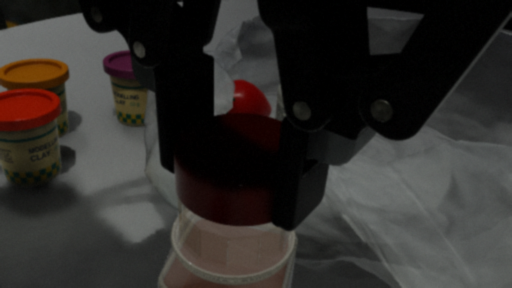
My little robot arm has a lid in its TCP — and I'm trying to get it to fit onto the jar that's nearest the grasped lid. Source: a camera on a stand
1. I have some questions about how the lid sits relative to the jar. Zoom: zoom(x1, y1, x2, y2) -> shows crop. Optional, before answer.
zoom(90, 38, 340, 288)
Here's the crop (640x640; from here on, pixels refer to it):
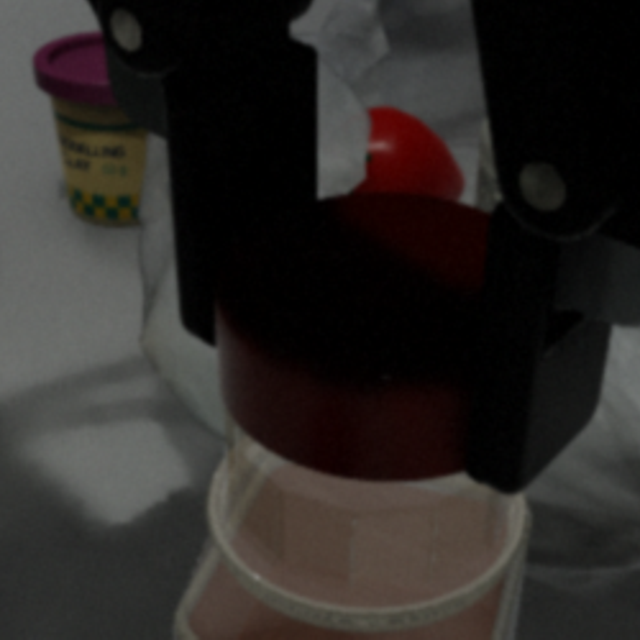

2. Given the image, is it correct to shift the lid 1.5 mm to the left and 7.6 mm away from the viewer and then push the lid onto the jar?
Not yet. That move goes the wrong way. Tilt the lid's rear end 3° away from the viewer, pivoting on its leading end. Move the lid 1.5 mm to the left and 7.6 mm toward the viewer. Then guide it straight on.

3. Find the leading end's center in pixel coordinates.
[386, 365]

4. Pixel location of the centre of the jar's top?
[372, 417]

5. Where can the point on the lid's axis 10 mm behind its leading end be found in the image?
[389, 303]

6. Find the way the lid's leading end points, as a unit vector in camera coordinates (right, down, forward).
[-0.05, 0.84, 0.55]

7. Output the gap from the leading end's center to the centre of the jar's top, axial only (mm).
2.8

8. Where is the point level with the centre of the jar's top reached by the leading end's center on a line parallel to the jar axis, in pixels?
[385, 383]

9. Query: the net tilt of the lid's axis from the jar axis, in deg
3
